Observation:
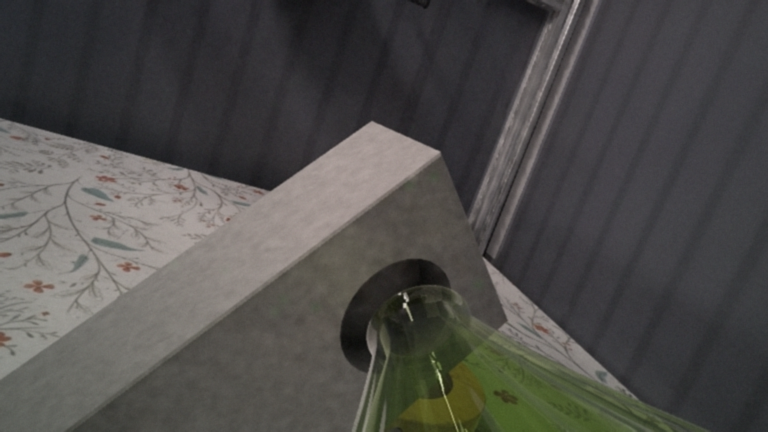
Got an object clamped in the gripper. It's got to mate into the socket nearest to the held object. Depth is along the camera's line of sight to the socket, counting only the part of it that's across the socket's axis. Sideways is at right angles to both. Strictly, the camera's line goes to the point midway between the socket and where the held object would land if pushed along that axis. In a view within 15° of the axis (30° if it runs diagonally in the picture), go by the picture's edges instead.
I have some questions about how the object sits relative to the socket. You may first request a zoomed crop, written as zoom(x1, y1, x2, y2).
zoom(250, 82, 600, 432)
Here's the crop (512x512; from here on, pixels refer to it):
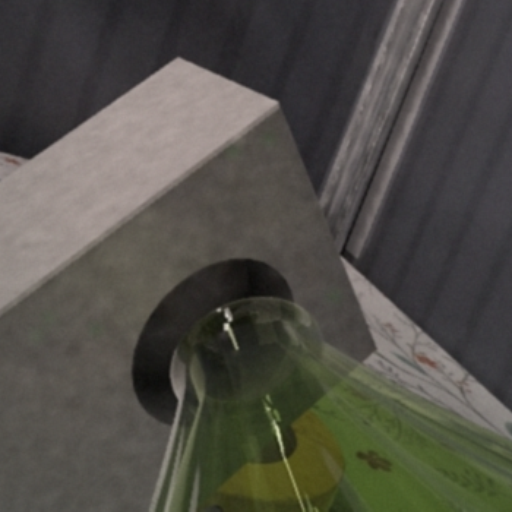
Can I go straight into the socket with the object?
Not yet. Swing the object's tail end 17.5° toward the top of the picture and 5.3° away from the viewer, pivoting on its leading end. Shift the object 2.3 mm toward the bottom of the picture and 6.5 mm away from the viewer. Then slide it straight in.
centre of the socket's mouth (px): (217, 345)
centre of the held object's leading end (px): (245, 355)
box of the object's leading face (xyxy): [169, 293, 319, 412]
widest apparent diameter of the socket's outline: 192 px
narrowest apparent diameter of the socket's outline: 133 px
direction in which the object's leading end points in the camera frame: [-0.23, -0.50, 0.83]
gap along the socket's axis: 13.5 mm
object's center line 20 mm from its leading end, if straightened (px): (309, 415)
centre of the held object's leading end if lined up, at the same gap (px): (253, 379)
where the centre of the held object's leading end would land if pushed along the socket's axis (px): (209, 322)
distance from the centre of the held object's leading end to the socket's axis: 6.9 mm
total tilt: 18.3°
